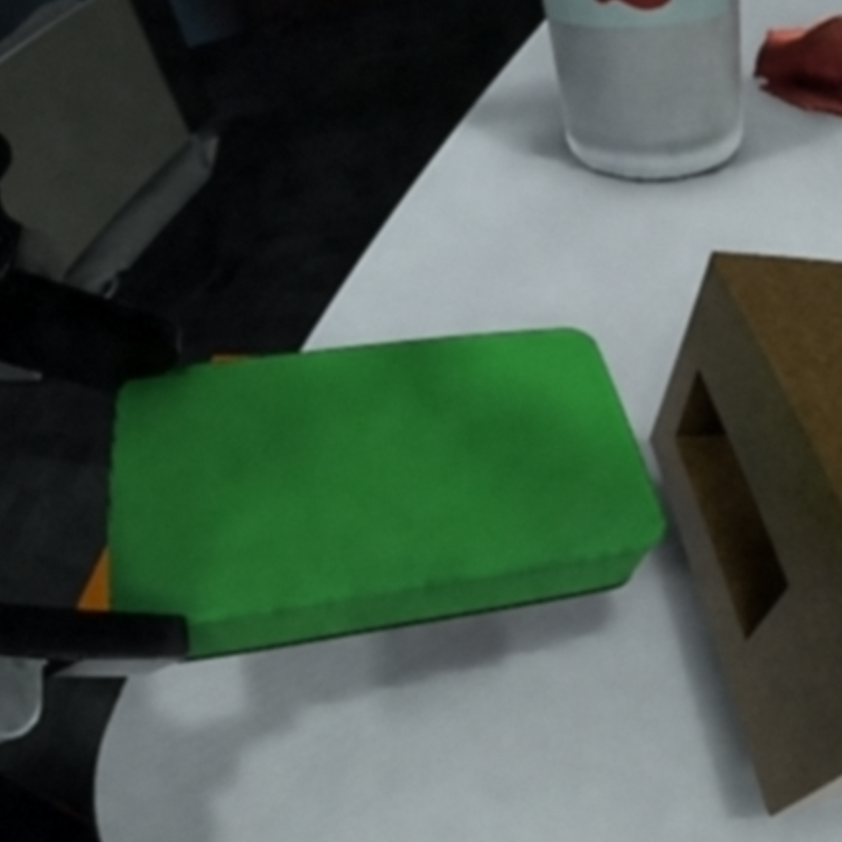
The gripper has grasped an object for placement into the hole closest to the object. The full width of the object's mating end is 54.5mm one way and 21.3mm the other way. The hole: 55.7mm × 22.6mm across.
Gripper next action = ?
Swing the object's back end 5° toward the top of the picture and 6° further from the camera, pivoting on its leading end. Turn it 8° anticlockwise, as seen from its back end. Shift the object 11 mm toward the bottom of the picture and 13 mm nearer to the camera. Then slide it straight in.
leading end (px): (616, 451)
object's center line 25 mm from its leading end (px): (505, 466)
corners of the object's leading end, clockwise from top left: (595, 333), (671, 530), (638, 574), (574, 391)
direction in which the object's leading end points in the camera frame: [0.93, -0.13, 0.33]
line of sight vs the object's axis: 67°
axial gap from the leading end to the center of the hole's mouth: 19 mm
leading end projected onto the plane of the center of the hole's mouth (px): (695, 447)
